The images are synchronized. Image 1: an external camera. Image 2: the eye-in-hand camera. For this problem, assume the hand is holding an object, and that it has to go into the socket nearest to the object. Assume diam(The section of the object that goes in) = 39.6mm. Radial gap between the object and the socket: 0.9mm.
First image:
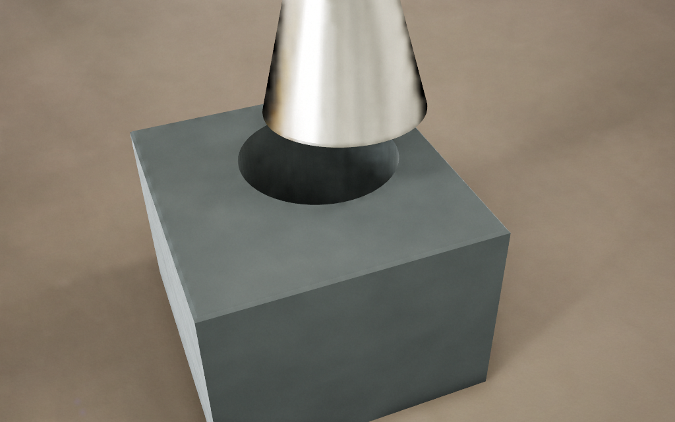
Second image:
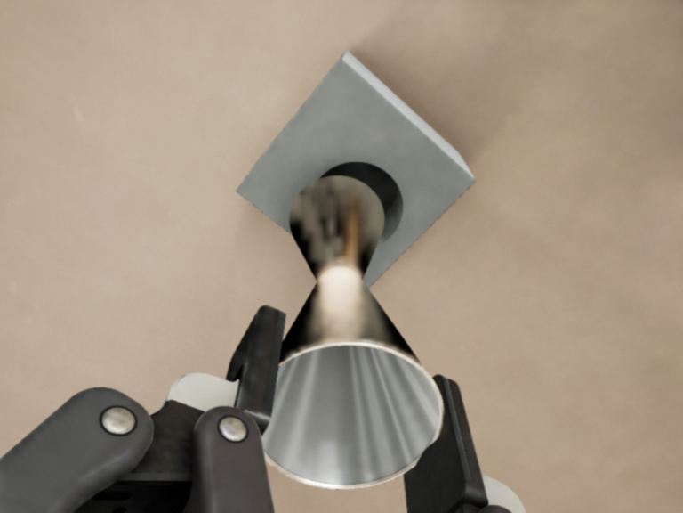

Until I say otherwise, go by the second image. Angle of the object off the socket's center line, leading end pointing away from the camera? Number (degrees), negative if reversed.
-3.6
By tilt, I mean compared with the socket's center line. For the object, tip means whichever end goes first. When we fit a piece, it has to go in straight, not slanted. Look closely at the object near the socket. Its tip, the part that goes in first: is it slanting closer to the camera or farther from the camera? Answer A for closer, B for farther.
A
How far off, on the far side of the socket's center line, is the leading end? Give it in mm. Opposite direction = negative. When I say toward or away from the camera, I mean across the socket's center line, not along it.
0.9
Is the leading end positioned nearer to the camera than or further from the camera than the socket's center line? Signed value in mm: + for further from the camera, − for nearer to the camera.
0.9
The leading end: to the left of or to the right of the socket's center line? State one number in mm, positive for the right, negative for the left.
-7.6
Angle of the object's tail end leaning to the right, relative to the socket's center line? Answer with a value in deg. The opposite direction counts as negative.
4.2
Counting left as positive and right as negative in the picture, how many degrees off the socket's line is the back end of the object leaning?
-4.2°
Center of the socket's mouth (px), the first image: (318, 155)
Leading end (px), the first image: (344, 108)
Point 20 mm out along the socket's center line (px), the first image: (316, 86)
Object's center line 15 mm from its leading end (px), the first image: (342, 49)
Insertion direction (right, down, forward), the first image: [0.01, 0.78, 0.62]
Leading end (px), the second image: (337, 220)
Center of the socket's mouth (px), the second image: (356, 207)
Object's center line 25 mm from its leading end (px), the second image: (338, 247)
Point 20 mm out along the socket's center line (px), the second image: (355, 223)
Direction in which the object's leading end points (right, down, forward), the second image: [-0.03, -0.47, 0.88]
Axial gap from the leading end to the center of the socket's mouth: 15.8 mm
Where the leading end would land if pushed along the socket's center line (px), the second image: (338, 208)
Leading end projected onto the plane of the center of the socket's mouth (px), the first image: (345, 162)
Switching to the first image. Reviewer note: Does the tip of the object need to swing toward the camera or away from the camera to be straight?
The tip needs to swing 5.4° away from the camera.
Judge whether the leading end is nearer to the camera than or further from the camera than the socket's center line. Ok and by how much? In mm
Nearer, 3.5 mm
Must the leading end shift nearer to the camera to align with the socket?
No
